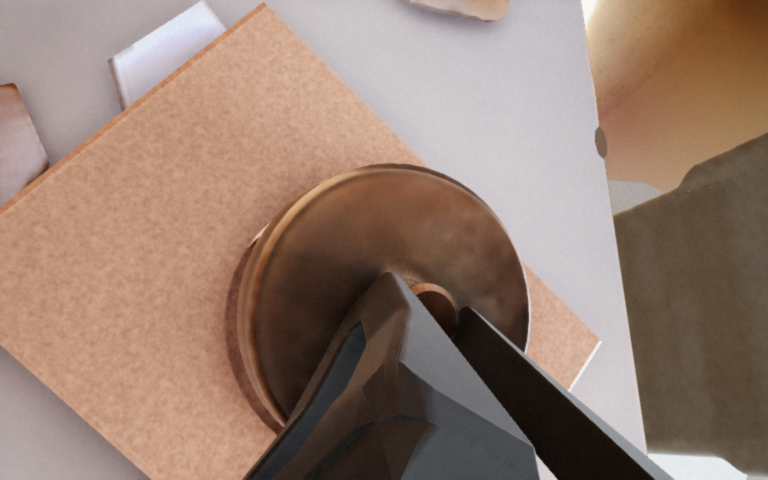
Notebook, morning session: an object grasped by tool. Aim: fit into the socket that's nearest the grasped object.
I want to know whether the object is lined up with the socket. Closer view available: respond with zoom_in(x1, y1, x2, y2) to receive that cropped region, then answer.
zoom_in(190, 60, 610, 480)
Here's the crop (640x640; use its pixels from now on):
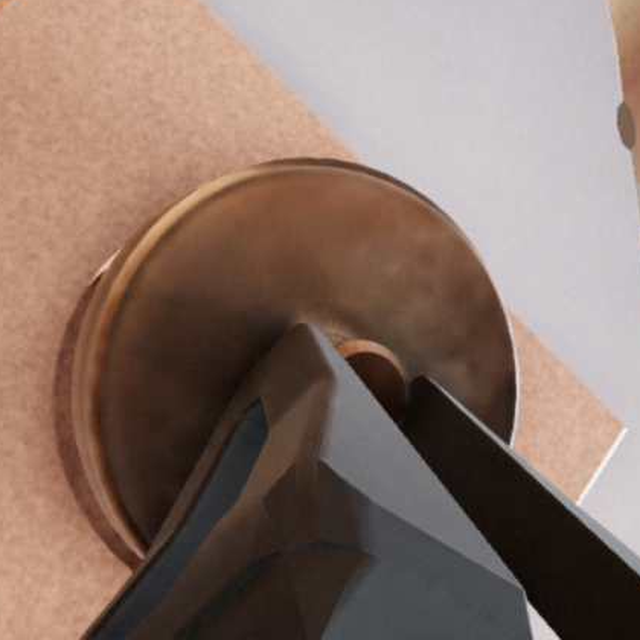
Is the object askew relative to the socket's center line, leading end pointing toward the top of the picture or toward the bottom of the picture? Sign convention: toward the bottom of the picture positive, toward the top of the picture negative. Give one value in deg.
-11
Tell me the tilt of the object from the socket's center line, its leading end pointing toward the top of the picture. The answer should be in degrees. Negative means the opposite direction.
11
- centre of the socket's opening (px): [260, 400]
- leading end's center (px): [289, 386]
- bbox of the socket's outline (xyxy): [53, 204, 441, 614]
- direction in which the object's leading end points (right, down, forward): [-0.38, 0.05, 0.93]
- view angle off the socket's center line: 21°
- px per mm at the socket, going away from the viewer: 5.5
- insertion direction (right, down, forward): [-0.36, 0.24, 0.90]
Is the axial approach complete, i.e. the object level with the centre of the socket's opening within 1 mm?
no
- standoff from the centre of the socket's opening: 14.1 mm
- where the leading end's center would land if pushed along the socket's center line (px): [259, 398]
